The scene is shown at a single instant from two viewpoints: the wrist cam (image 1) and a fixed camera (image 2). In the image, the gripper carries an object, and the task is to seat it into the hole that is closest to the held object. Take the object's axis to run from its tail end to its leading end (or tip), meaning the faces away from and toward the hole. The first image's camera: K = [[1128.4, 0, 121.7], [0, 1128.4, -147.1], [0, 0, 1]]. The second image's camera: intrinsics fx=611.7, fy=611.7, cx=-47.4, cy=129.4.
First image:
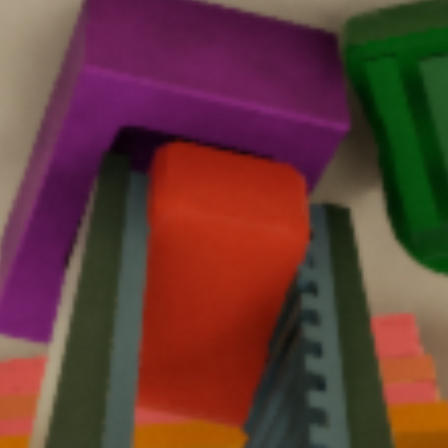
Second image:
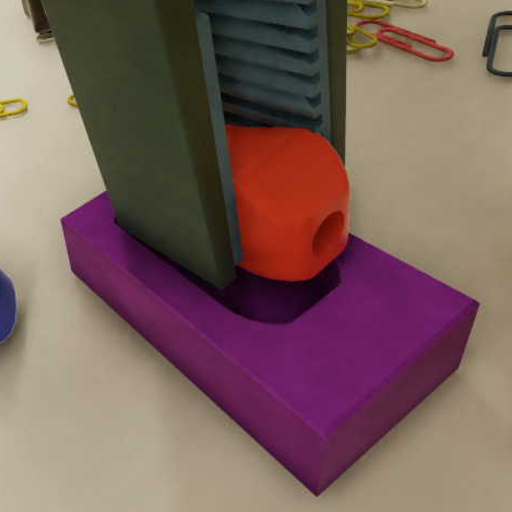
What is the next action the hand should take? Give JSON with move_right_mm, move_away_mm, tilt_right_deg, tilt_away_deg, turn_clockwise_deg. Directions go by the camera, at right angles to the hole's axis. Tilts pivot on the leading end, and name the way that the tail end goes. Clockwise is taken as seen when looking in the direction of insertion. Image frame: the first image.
{"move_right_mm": -5.0, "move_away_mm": -0.2, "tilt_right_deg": 1, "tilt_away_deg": 3, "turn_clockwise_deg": 3}
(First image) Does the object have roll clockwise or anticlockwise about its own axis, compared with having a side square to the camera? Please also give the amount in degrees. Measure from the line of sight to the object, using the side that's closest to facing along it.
Clockwise, 14°
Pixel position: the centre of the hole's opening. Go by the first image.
(160, 228)
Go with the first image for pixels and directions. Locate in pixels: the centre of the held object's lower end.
(198, 242)
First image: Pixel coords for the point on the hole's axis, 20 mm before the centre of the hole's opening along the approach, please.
(157, 370)
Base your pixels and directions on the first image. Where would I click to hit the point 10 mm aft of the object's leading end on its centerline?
(197, 308)
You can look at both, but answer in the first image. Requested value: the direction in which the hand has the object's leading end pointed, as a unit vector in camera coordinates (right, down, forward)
[0.07, -0.52, 0.85]
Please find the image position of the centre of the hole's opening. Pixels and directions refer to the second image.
(222, 241)
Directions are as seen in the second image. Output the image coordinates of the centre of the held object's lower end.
(235, 217)
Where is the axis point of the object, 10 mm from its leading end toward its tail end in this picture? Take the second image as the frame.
(231, 175)
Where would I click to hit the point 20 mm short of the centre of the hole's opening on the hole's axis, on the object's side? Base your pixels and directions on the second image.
(220, 156)
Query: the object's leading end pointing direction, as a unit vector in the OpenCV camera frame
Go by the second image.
[0.31, 0.80, 0.51]
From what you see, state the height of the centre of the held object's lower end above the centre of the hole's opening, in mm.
2.0 mm
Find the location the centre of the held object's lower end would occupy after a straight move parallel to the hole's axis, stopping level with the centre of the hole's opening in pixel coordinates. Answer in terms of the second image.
(235, 224)
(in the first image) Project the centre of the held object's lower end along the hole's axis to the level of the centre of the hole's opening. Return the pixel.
(197, 230)
